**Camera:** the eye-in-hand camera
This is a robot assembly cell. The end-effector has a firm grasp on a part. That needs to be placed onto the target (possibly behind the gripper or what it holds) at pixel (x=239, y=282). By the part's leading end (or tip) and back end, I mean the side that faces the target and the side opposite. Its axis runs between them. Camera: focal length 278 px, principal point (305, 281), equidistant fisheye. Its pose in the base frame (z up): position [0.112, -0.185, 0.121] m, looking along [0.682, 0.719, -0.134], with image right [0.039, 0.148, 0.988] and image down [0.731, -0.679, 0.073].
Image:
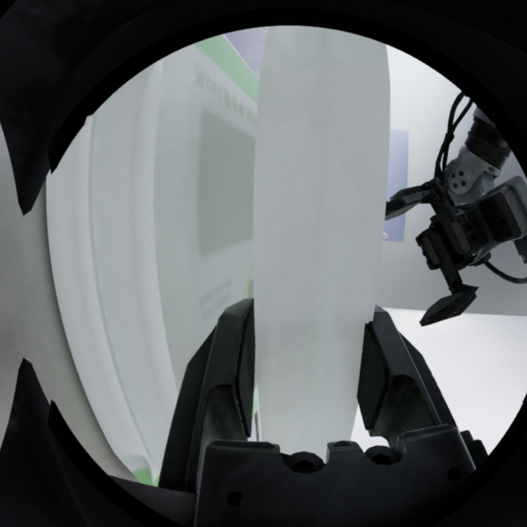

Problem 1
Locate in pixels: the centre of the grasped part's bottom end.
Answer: (266, 285)
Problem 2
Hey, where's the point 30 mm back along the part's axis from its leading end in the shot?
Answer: (324, 286)
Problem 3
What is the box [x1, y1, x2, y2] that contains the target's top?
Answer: [166, 53, 275, 491]
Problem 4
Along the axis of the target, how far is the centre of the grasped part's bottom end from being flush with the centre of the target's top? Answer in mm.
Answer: 16 mm
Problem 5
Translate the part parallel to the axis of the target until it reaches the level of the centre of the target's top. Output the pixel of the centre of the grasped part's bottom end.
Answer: (237, 283)
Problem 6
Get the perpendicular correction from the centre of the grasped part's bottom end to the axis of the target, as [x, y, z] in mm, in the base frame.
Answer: [1.7, 2.2, 0.0]
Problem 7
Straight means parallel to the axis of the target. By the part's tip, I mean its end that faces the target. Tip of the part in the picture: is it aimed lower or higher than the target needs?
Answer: lower
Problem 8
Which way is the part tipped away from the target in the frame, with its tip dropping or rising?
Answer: dropping
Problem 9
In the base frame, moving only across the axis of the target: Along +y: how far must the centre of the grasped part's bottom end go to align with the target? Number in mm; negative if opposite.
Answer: 2
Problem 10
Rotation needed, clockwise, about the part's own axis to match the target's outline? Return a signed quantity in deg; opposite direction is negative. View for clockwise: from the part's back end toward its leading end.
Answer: 2
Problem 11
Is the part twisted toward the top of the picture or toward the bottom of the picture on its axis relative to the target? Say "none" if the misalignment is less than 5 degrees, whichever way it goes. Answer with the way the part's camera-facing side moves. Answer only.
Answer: none
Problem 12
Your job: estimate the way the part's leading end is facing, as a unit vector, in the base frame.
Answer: [-0.11, -0.20, -0.97]
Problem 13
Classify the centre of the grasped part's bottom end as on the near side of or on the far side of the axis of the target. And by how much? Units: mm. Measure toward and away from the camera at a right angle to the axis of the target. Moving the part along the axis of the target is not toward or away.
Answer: near side, 3 mm
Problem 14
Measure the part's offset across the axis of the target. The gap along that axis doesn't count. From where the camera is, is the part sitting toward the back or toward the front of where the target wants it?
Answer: front
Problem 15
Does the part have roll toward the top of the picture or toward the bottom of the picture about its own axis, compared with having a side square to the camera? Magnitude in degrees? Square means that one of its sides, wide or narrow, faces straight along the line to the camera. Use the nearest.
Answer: down, 19 degrees
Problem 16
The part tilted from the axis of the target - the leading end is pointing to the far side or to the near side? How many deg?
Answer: near side, 13 degrees
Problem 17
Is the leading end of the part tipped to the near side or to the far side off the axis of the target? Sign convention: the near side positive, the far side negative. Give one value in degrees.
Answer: 13
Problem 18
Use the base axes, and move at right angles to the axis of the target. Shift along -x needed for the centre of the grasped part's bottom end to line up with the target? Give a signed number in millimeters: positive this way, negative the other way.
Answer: -2
